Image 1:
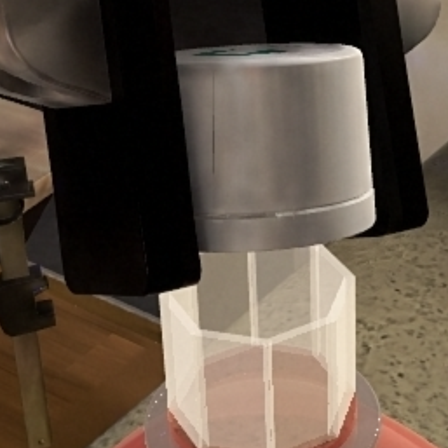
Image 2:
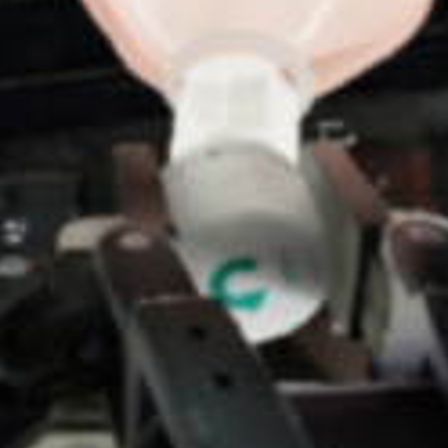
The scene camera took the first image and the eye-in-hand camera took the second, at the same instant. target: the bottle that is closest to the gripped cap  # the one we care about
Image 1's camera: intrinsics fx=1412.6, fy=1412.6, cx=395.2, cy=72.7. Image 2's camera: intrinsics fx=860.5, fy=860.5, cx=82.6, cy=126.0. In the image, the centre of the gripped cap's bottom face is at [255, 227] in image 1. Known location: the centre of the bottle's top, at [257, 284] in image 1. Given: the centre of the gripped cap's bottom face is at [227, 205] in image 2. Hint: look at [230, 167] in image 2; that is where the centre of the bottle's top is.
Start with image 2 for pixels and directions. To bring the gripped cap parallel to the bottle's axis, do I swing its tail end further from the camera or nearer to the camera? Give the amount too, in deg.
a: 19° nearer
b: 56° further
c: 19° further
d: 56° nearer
c
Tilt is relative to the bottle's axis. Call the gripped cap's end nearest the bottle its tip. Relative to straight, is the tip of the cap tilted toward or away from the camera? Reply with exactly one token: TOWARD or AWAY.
AWAY
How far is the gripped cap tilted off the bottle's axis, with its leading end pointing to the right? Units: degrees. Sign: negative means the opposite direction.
-12
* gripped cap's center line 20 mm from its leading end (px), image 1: [246, 75]
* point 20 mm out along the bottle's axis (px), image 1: [254, 156]
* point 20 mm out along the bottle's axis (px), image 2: [225, 249]
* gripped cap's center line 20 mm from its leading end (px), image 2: [246, 269]
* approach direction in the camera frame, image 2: [0.16, -0.75, 0.64]
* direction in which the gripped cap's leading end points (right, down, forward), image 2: [-0.03, -0.50, 0.87]
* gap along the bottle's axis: 9 mm
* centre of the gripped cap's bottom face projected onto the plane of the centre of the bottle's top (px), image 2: [229, 167]
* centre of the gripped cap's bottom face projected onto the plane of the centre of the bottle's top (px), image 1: [256, 285]
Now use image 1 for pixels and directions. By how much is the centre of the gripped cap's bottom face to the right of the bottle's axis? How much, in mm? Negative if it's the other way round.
0
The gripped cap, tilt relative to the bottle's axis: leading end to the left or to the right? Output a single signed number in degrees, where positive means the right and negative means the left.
2
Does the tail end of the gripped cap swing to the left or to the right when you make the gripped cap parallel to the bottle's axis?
right
